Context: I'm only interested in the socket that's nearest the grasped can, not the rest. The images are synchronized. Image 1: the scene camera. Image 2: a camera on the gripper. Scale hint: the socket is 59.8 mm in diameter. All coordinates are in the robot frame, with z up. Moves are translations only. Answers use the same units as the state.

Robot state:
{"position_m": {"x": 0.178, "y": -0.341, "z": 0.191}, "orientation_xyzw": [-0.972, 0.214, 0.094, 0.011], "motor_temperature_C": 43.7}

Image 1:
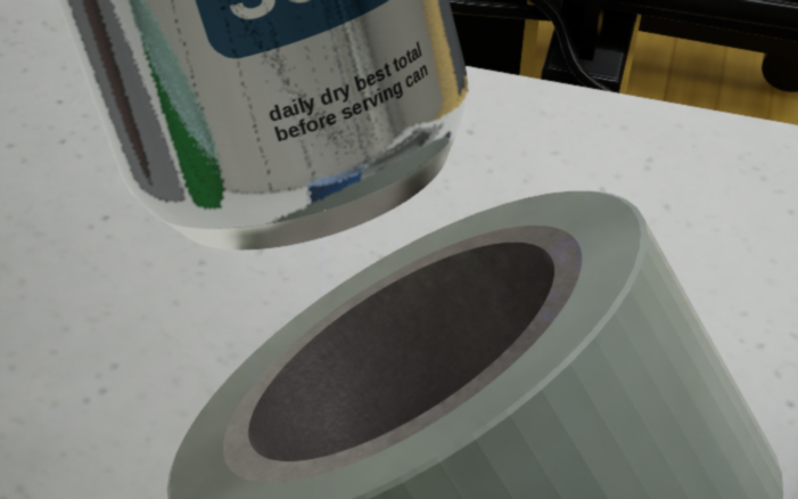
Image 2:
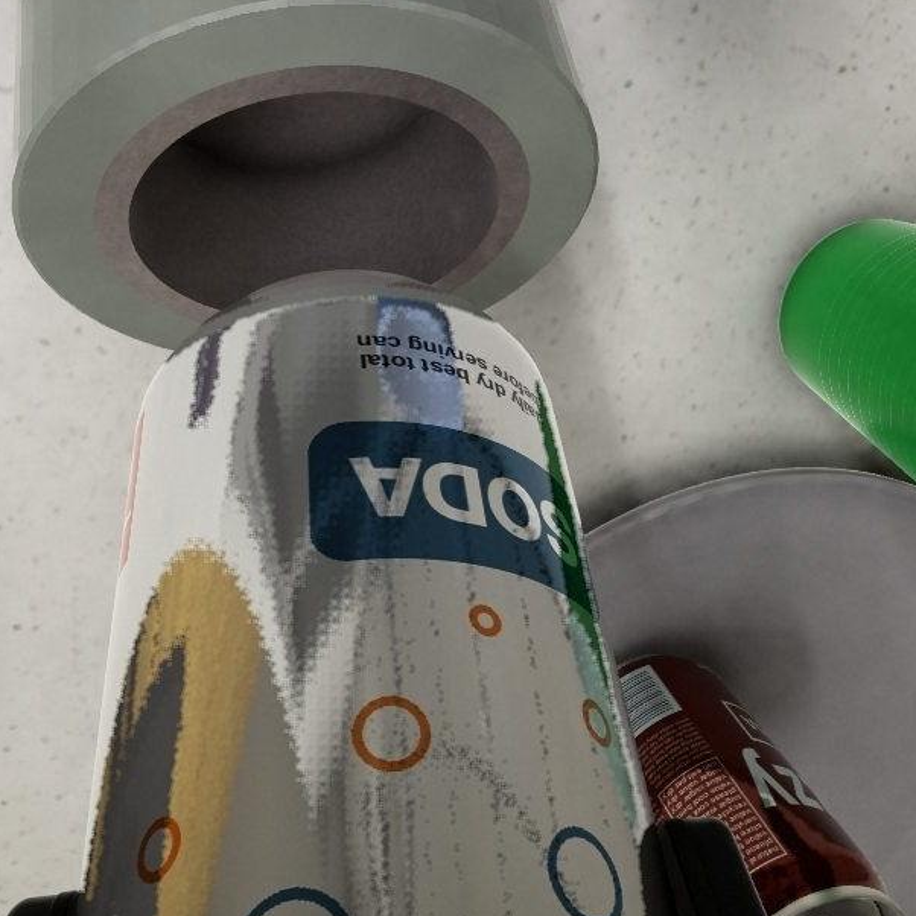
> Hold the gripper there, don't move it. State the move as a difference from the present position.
{"x": 0.000, "y": 0.000, "z": 0.000}
